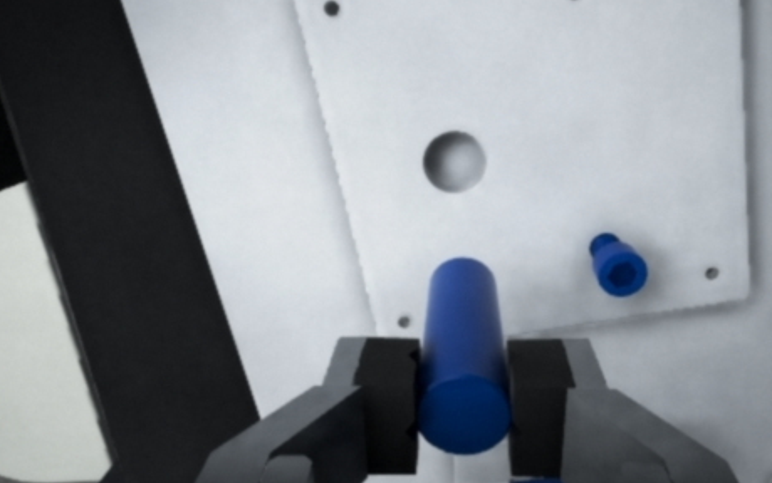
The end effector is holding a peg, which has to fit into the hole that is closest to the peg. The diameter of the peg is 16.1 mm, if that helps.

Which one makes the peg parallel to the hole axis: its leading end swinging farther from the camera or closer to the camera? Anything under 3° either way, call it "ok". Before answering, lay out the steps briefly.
If it were straight, the peg would be seen about 24° from end-on
It's seen about 26° from end-on
Its tail end leans 26 - 24 = 2° farther from the camera, so its leading end points closer to the camera
Answer: ok
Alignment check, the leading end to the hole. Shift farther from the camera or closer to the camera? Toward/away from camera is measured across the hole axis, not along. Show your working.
Leading end at (462, 287), hole at (454, 163)
Gap along the axis ≈ 31.3 mm
Pushed straight in, it lands at (461, 242)
Its miss has a component of 79.4 px farther from the camera
Scale that way ≈ 3.42 px/mm
Offset = 79.4 / 3.42 = 23.2 mm
Answer: Closer
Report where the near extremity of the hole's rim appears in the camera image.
(454, 131)
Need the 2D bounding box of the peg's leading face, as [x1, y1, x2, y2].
[428, 256, 496, 317]
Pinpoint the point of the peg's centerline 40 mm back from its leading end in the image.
(463, 385)
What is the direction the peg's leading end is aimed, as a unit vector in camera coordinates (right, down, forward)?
[0.04, -0.35, 0.94]
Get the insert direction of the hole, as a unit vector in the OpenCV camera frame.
[0.04, -0.33, 0.94]
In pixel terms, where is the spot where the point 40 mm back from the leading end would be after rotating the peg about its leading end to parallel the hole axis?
(464, 380)
